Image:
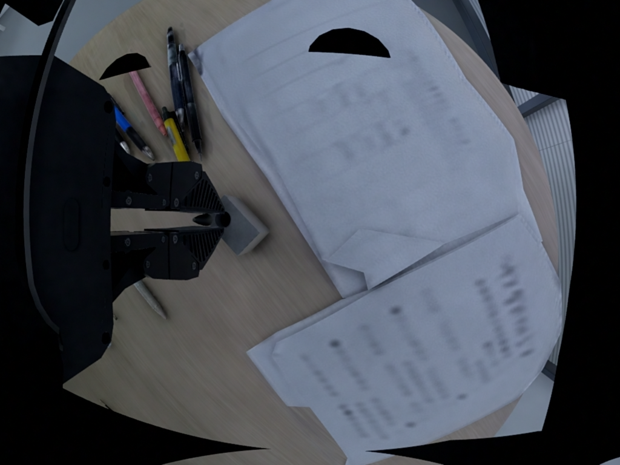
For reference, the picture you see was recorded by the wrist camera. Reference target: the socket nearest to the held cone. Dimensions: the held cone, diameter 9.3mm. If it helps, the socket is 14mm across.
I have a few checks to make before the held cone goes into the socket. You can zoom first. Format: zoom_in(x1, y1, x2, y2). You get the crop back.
zoom_in(160, 170, 260, 270)
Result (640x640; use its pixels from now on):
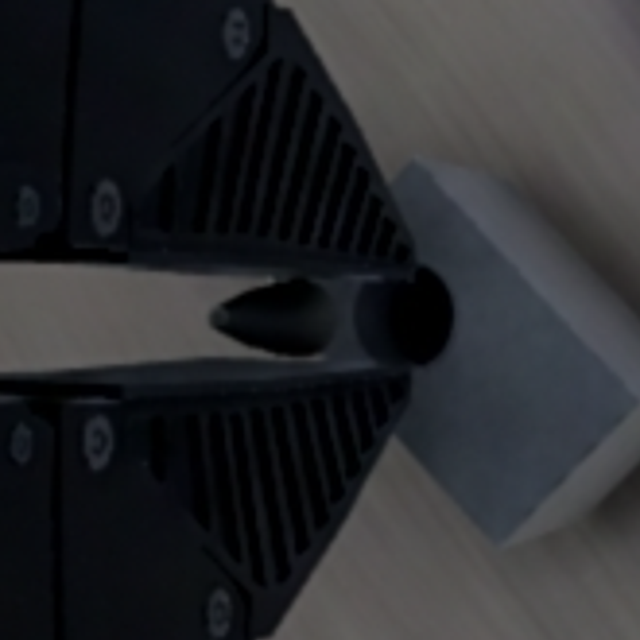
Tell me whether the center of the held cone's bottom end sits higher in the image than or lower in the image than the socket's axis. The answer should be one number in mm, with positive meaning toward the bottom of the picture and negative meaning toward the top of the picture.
1
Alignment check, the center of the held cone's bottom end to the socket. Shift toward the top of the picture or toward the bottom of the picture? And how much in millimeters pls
Up, 1 mm
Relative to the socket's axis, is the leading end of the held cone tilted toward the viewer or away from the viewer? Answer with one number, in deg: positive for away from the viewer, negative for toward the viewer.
-3
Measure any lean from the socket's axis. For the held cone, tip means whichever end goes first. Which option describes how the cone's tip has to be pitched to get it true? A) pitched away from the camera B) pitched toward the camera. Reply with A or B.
A
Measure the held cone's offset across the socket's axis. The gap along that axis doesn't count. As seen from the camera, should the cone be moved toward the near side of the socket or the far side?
near
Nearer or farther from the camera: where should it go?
nearer
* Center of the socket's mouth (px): x=402, y=315
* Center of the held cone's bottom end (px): x=303, y=319
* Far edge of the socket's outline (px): x=352, y=314
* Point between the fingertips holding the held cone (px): x=305, y=319
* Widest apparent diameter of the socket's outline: 111 px
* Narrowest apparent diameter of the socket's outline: 100 px
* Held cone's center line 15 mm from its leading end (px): x=239, y=318
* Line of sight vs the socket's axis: 23°
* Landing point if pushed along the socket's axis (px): x=357, y=319
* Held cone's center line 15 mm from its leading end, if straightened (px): x=245, y=318
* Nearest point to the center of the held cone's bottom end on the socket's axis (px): x=351, y=314
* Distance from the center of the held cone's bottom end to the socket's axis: 6 mm
